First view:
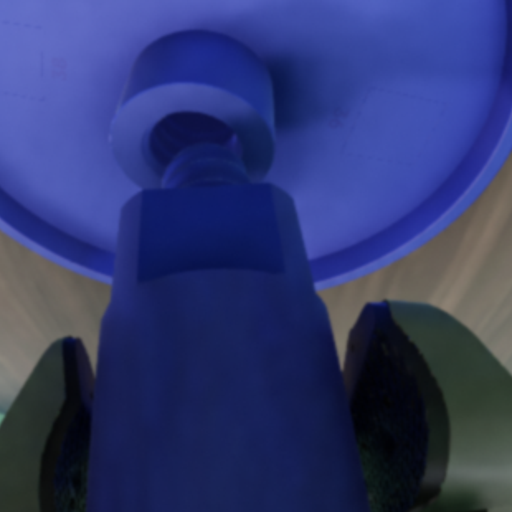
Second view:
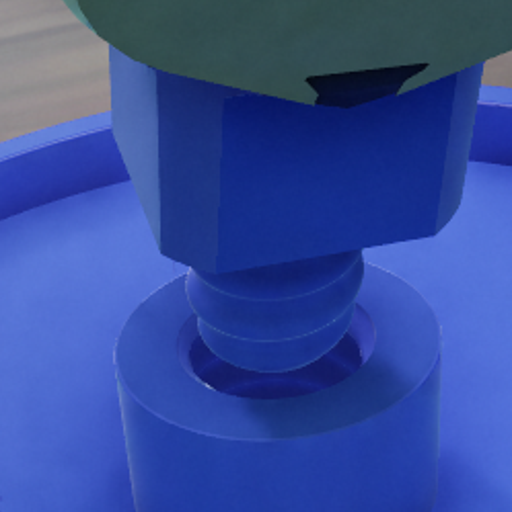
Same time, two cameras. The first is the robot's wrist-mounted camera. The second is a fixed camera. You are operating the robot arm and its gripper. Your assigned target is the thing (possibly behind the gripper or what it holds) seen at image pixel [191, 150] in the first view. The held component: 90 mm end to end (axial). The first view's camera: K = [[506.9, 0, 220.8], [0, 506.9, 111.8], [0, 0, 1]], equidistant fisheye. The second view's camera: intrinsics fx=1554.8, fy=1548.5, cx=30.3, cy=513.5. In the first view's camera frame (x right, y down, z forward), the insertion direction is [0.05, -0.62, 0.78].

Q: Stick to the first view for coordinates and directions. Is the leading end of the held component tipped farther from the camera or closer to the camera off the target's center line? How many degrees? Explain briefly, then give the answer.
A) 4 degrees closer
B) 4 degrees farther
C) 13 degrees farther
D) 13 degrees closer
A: If it were straight, the held component would be seen about 45° from end-on
It's seen about 41° from end-on
Its back end leans 45 - 41 = 4° closer to the camera, so its leading end points farther from the camera
Answer: B
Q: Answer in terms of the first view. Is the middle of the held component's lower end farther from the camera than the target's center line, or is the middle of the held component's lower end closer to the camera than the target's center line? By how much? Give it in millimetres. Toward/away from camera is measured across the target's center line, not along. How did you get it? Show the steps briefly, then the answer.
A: The first view: leading end at x=205, y=167, target at x=191, y=150
The second view: leading end at x=267, y=334, target at x=277, y=338
Let g be the gap along the axis, d the offset away from the first view's camera, and s the offset to the right in the first view
s ≈ 4.0 mm
In the first view it looks 3.9 mm out along the axis: 0.69 g + 0.73 d - 0.02 s = 3.9
In the second view it looks -1.3 mm across the axis (right is positive): -0.99 d + 0.11 s = -1.3
Solving: g = 3.9 mm, d = 1.8 mm
Answer: farther, 1.8 mm
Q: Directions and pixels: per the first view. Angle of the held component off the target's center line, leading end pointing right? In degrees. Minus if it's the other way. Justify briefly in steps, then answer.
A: Leading end at x=205, y=167
50 mm back along its center line: x=215, y=340
If it were straight, that would be at x=185, y=347
The difference has a component of 27.8 px right
At about 5.26 px/mm, that's 27.8 / 5.26 = 5.3 mm
Its back end leans asin(5.3 / 50) = 6° that way, so its leading end points left
Answer: -6
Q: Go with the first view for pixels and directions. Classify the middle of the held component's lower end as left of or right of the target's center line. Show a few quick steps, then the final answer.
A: Leading end at x=205, y=167, target at x=191, y=150
Gap along the axis ≈ 3.8 mm
Pushed straight in, it lands at x=206, y=157
Its miss has a component of 15.4 px right
Scale that way ≈ 3.84 px/mm
Offset = 15.4 / 3.84 = 4.0 mm
Answer: right
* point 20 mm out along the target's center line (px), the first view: x=183, y=208
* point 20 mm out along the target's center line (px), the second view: x=270, y=209
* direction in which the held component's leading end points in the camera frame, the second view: [0.07, 0.68, 0.73]
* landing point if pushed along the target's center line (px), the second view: x=268, y=357
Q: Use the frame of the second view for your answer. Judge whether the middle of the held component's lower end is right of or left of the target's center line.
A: left
